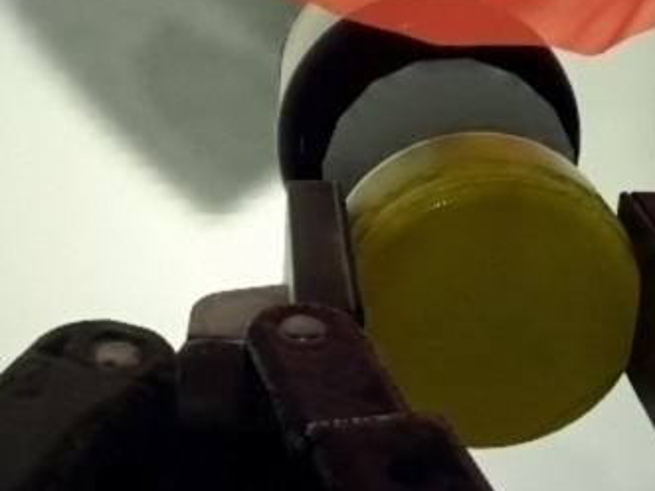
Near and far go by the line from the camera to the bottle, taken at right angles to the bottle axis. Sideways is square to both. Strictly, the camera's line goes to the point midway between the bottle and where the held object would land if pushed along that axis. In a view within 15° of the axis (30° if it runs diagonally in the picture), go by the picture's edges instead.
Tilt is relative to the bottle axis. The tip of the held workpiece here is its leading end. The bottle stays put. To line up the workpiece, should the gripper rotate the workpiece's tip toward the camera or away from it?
Rotate the tip 11° away from the camera.
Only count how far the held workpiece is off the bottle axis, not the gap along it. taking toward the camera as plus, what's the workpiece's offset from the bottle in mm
-9.4 mm
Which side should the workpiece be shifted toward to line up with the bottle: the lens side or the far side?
the lens side
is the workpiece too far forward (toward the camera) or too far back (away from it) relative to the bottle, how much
too far back, 9.4 mm
